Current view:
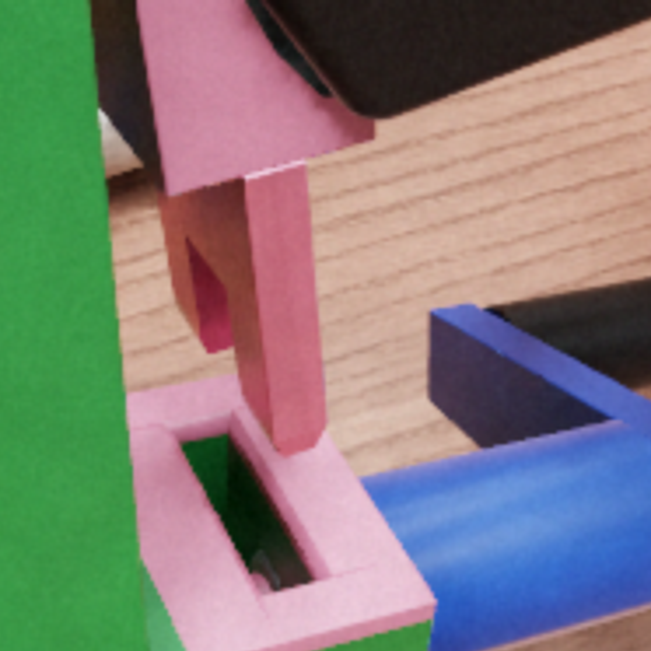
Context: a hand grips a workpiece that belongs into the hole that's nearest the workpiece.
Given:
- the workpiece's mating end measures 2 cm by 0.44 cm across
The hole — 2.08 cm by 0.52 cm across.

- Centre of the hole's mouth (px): [243, 497]
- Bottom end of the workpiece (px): [251, 386]
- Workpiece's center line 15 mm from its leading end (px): [228, 211]
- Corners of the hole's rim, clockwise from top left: [168, 426], [230, 413], [325, 574], [258, 590]
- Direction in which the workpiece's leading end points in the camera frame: [0.02, 0.68, 0.73]
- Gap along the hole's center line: 11 mm
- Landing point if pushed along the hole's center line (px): [247, 493]

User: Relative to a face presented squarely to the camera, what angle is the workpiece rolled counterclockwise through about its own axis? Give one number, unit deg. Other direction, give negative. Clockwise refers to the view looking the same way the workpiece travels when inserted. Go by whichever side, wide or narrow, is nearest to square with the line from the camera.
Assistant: +18.2

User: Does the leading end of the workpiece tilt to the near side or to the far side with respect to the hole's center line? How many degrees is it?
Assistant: 0.1° to the far side

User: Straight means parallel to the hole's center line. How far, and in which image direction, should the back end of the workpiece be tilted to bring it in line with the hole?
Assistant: 7.7° to the right

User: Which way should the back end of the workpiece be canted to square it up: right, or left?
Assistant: It should be canted right.
